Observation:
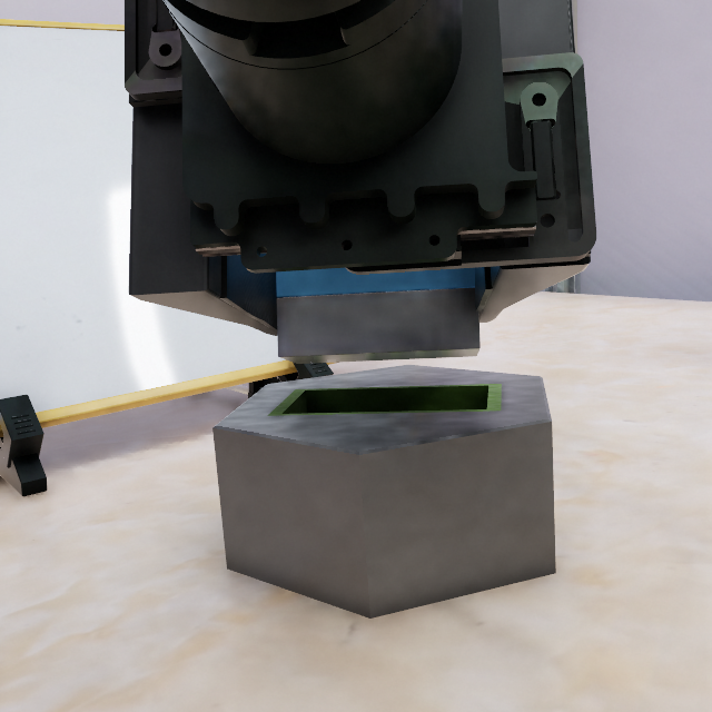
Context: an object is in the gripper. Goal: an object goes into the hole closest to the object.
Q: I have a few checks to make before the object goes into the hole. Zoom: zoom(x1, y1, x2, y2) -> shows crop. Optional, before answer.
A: zoom(200, 140, 610, 550)
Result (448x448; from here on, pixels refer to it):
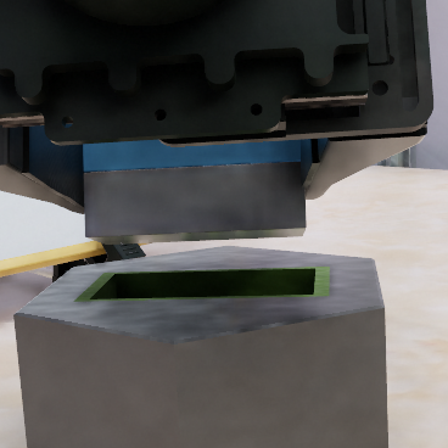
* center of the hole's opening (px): [206, 283]
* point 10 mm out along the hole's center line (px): [204, 250]
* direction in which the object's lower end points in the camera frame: [0.03, 1.00, -0.08]
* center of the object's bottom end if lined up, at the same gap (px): [203, 239]
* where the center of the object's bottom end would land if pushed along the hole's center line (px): [201, 280]
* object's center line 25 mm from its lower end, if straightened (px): [193, 154]
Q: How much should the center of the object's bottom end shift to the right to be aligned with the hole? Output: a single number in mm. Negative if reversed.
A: 1
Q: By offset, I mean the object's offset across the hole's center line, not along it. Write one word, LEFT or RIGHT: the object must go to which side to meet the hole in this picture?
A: RIGHT
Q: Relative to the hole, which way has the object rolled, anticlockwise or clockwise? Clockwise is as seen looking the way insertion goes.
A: anticlockwise
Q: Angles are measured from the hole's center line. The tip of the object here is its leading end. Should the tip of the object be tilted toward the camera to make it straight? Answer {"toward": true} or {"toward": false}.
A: {"toward": false}
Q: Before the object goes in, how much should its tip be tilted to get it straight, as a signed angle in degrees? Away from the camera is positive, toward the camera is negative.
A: +15.0°
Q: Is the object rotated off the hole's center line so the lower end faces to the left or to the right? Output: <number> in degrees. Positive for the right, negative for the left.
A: -1.5
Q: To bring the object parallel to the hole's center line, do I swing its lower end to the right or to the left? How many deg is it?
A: right, 1.5°
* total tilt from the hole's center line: 15.1°
